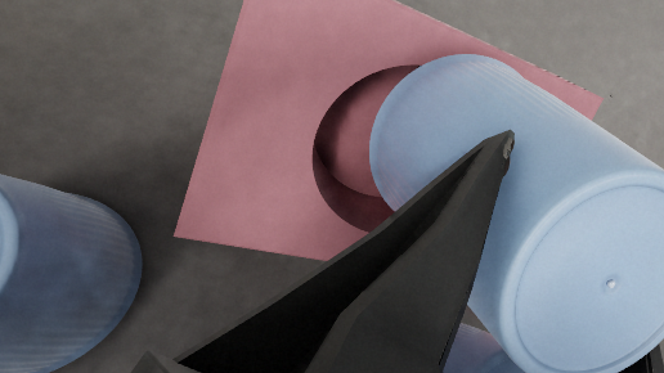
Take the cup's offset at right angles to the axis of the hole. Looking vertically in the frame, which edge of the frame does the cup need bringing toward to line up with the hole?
The bottom edge
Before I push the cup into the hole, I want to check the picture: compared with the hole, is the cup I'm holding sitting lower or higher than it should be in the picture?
higher
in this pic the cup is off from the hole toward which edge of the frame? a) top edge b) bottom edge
a
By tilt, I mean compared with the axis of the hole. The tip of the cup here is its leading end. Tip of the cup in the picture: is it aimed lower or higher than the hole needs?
lower
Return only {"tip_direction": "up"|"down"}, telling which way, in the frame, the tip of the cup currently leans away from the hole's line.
{"tip_direction": "down"}
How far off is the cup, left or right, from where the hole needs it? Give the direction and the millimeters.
23 mm right
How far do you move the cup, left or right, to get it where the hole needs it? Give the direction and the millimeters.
23 mm left
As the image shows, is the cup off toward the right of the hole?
Yes
